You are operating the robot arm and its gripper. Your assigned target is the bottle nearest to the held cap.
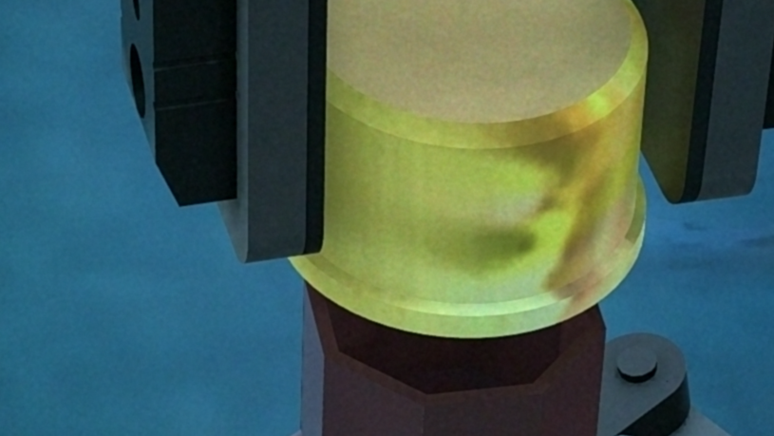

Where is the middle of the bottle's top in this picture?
(455, 303)

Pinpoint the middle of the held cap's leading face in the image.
(458, 219)

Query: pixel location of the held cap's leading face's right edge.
(644, 231)

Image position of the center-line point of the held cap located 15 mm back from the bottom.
(467, 89)

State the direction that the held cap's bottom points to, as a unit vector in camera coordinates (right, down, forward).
[-0.05, 0.76, 0.64]

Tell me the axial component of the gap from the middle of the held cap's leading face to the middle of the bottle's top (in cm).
0.85

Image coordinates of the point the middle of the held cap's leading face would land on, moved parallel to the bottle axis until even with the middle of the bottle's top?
(455, 291)

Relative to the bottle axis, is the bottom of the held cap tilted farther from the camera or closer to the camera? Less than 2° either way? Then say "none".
none

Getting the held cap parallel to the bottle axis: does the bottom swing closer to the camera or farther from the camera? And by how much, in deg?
0.2° closer

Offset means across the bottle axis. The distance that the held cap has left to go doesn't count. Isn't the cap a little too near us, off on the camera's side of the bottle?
No

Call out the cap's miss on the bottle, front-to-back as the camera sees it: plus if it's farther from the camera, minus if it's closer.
+1.7 mm

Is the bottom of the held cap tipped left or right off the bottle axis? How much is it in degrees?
0.9° left
